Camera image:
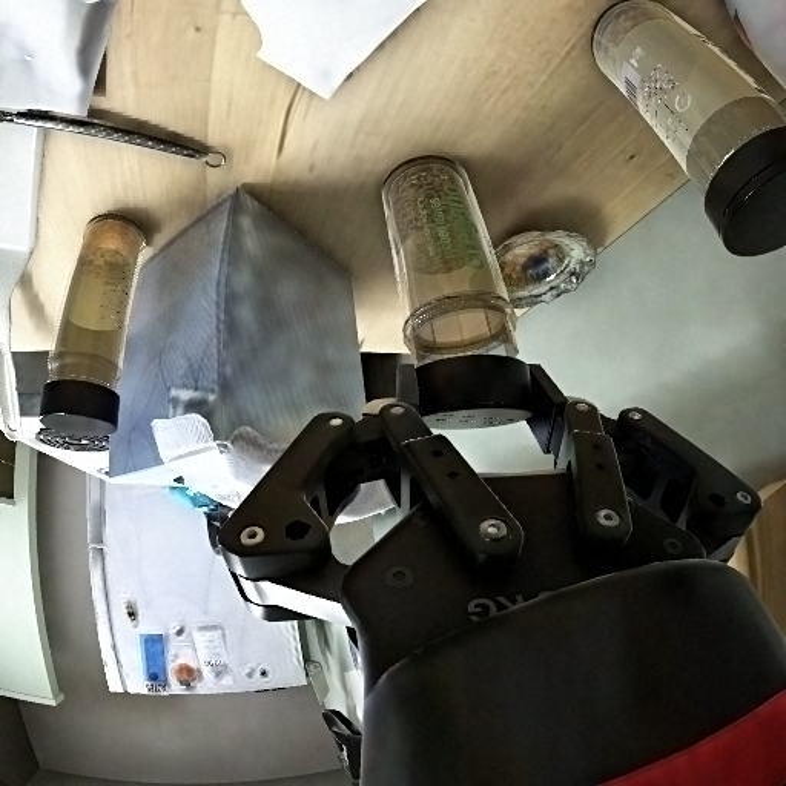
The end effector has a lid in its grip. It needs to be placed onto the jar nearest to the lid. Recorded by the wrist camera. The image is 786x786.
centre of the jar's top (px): (467, 362)
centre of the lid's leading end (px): (469, 373)
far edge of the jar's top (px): (470, 379)
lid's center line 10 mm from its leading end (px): (471, 397)
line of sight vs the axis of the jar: 70°
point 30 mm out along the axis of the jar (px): (481, 434)
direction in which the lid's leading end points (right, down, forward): [-0.02, -0.97, 0.24]
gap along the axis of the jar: 3 mm
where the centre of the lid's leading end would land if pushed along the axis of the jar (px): (467, 366)
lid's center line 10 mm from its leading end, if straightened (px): (473, 396)
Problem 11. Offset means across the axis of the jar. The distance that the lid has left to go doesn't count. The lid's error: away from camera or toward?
Away from the camera.
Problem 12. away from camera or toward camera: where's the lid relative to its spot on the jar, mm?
away from camera, 4 mm
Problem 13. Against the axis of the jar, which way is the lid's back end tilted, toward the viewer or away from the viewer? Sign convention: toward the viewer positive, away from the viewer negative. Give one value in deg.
-3
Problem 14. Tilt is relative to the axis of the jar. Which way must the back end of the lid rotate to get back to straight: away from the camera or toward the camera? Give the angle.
Toward the camera, 3°
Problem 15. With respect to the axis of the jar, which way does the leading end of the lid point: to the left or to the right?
right
